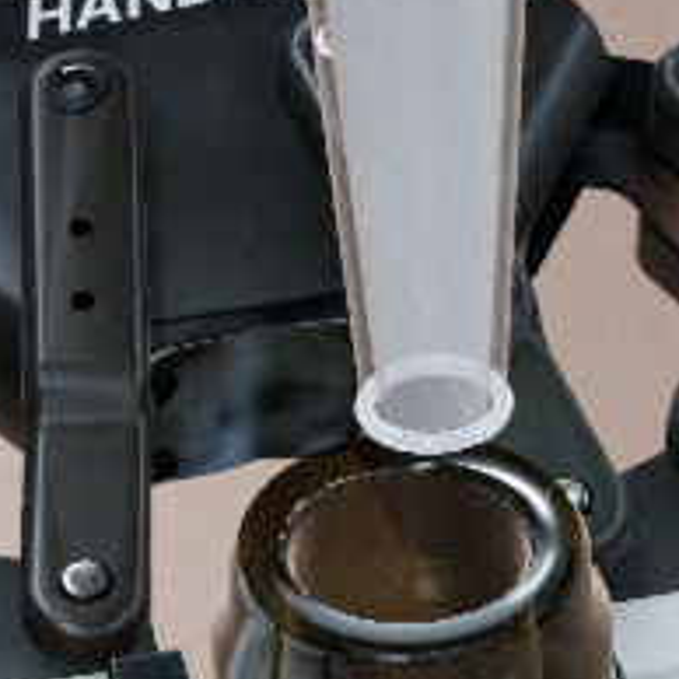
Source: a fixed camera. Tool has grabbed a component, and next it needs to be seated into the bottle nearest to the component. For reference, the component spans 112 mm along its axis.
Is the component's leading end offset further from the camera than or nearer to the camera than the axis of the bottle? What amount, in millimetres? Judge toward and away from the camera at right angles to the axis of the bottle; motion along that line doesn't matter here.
0.2 mm further
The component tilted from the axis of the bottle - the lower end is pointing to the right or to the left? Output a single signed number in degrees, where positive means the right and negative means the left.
1
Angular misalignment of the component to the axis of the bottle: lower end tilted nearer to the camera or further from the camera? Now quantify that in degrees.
4° nearer
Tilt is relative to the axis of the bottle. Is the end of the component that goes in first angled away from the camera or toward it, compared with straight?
toward
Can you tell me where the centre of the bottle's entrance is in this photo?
(408, 539)
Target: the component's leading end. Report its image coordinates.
(434, 412)
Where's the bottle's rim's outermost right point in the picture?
(534, 536)
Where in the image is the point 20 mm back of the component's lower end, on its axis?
(424, 193)
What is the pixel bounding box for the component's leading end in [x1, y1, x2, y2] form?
[355, 368, 513, 458]
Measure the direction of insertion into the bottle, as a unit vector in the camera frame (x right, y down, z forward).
[0.06, 0.71, 0.70]
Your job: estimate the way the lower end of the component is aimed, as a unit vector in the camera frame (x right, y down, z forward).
[0.08, 0.75, 0.66]
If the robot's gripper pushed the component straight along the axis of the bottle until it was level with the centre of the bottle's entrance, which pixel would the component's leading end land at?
(435, 537)
